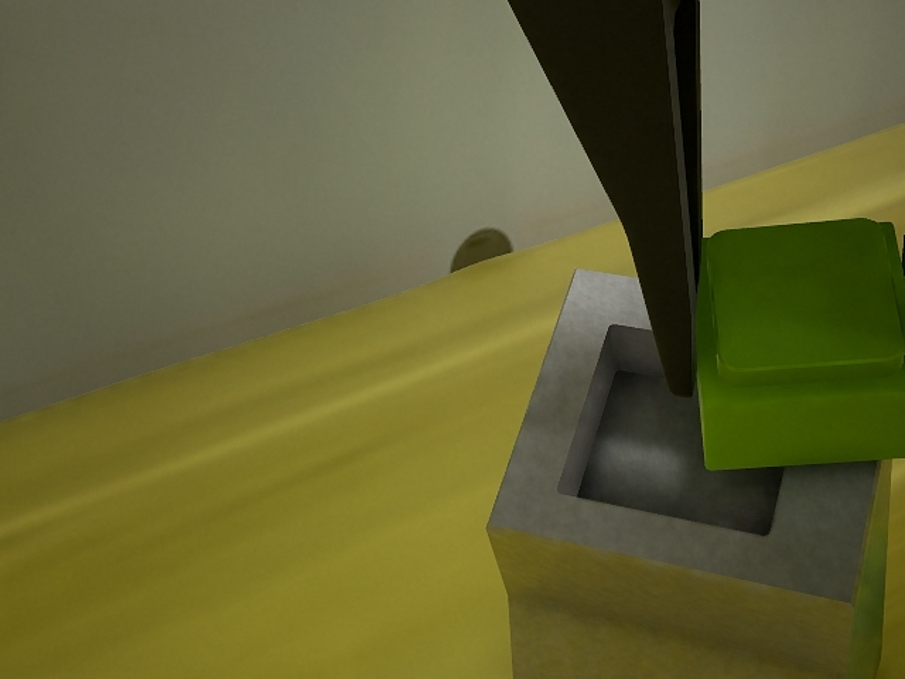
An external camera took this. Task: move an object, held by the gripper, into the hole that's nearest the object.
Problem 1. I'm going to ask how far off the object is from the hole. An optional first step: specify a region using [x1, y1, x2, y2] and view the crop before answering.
[405, 0, 905, 500]
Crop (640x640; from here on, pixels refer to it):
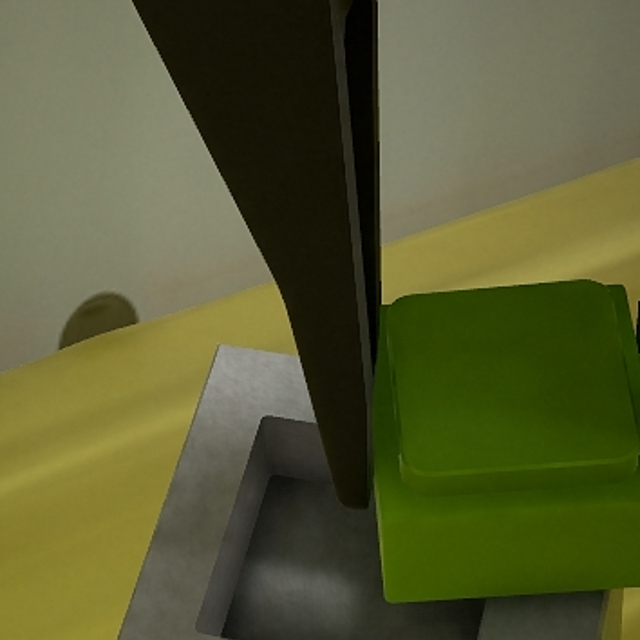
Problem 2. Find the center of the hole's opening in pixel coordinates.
(358, 543)
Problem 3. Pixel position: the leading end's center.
(502, 486)
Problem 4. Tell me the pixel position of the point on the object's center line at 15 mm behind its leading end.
(506, 417)
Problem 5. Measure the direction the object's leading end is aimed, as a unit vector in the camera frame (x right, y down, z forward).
[0.17, 0.57, 0.80]
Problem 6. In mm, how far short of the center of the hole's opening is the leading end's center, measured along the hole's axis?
0.8 mm
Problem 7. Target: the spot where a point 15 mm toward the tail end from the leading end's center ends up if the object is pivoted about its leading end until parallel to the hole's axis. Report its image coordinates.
(505, 417)
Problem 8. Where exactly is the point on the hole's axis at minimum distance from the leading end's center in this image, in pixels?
(357, 539)
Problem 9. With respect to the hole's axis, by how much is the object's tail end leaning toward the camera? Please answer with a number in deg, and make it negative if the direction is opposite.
0
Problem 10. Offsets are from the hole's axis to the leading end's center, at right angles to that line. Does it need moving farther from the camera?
No.
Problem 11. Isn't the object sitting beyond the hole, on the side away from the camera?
Yes
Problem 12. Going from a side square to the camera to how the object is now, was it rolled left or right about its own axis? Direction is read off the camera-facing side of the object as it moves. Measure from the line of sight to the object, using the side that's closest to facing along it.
right
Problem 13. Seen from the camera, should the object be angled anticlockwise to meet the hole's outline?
No
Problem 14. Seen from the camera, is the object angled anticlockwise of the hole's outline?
Yes
